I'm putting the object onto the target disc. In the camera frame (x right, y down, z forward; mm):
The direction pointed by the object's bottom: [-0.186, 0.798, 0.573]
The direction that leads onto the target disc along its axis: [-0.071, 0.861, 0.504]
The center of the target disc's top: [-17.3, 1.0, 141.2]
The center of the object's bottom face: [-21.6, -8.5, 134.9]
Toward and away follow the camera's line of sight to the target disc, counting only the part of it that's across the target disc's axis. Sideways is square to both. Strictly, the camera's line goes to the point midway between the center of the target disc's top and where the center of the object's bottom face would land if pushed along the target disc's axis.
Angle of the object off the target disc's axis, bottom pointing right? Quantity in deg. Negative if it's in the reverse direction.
-6
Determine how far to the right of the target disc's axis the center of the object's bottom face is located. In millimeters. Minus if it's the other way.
-5
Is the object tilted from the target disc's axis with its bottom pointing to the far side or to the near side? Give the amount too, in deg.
far side, 6°
